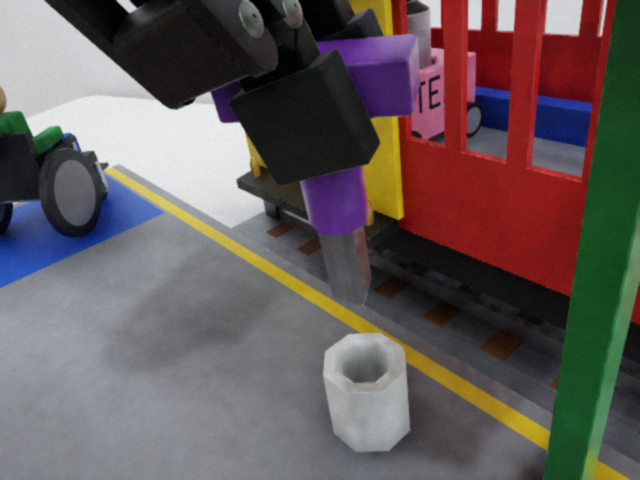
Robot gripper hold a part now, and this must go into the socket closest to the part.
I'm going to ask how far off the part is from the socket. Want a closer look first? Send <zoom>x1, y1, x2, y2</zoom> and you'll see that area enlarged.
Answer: <zoom>220, 130, 510, 420</zoom>
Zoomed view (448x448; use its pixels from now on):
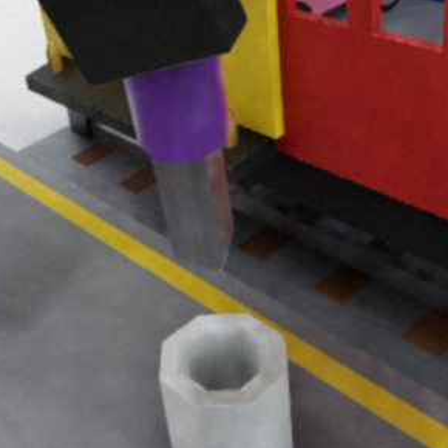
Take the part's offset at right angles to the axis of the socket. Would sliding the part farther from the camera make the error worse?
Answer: No
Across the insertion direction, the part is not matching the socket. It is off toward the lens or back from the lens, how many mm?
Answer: Toward the lens, 2 mm.
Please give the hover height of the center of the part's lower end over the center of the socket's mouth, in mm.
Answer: 24 mm
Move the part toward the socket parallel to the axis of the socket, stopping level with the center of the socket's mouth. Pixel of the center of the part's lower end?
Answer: (220, 365)
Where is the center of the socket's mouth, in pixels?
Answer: (222, 356)
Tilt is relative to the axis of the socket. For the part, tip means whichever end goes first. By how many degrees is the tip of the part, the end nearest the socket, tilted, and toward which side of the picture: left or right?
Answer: 2° to the right
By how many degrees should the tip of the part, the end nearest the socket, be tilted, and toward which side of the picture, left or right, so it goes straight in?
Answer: 2° to the left
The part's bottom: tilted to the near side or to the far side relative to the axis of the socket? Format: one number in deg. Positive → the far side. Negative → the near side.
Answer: 7
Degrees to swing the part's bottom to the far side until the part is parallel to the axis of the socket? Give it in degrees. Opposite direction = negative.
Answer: -7
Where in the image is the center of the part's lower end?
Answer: (207, 257)
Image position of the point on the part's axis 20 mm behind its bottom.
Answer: (188, 159)
